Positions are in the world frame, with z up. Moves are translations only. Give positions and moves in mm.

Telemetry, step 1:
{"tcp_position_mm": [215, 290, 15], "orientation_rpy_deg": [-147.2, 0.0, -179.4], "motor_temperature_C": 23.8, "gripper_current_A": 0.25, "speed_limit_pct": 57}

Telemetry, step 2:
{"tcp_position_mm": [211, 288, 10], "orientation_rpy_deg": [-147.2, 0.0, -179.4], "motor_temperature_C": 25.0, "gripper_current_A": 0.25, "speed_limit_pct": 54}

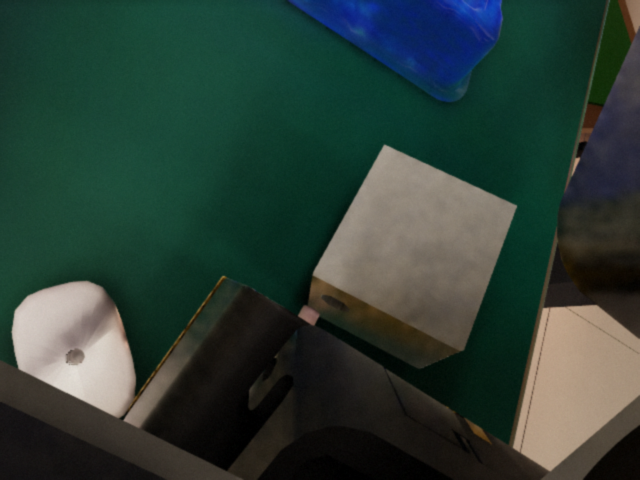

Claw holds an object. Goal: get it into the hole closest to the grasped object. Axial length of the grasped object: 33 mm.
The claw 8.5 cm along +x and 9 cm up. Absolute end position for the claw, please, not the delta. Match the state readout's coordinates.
[296, 288, 100]
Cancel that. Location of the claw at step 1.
[215, 290, 15]
